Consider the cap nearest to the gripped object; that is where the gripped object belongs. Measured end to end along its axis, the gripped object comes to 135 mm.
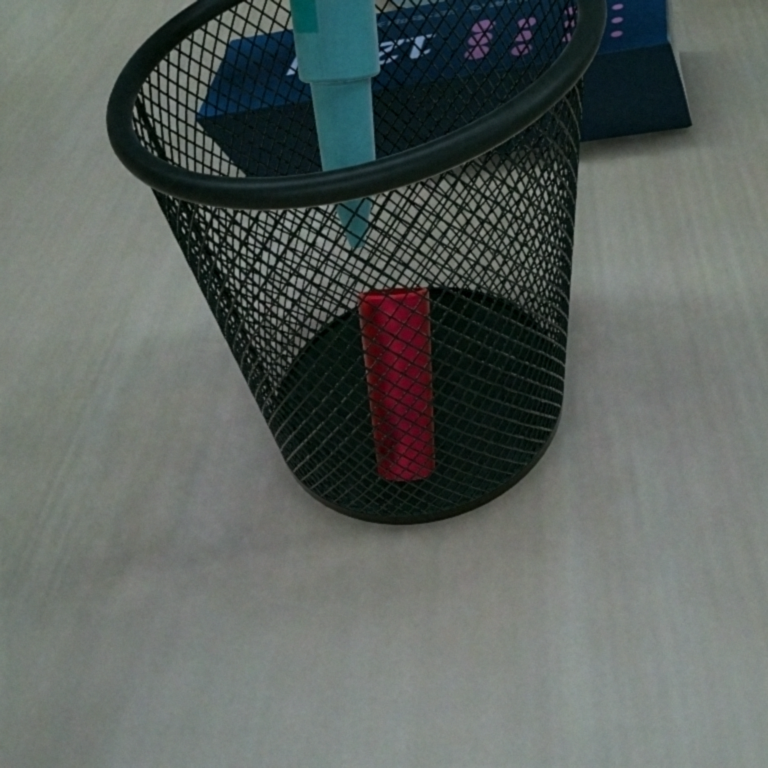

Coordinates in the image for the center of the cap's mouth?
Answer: (392, 291)
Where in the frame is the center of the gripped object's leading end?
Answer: (357, 246)
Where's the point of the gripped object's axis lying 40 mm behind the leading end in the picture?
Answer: (337, 49)
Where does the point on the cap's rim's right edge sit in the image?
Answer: (423, 289)
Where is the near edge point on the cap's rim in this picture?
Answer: (393, 295)
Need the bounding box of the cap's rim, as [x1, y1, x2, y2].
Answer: [362, 287, 422, 295]
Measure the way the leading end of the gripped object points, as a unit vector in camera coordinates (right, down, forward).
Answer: [0.08, 0.87, 0.48]
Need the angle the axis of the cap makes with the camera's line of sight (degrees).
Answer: 83.5°
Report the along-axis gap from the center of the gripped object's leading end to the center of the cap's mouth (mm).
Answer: 11.1 mm
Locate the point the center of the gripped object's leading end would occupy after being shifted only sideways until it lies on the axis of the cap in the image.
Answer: (388, 242)
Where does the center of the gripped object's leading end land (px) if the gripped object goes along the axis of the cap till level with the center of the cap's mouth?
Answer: (361, 296)
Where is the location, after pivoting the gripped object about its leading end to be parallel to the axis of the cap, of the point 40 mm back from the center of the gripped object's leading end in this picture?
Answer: (340, 52)
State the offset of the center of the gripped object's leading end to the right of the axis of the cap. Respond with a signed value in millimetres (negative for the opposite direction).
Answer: -7.1
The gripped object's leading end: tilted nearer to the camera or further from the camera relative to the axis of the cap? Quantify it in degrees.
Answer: Further, 15.4°
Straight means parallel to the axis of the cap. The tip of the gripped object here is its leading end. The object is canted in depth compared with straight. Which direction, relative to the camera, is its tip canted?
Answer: Away from the camera
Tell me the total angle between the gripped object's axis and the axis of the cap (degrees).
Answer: 15.4°
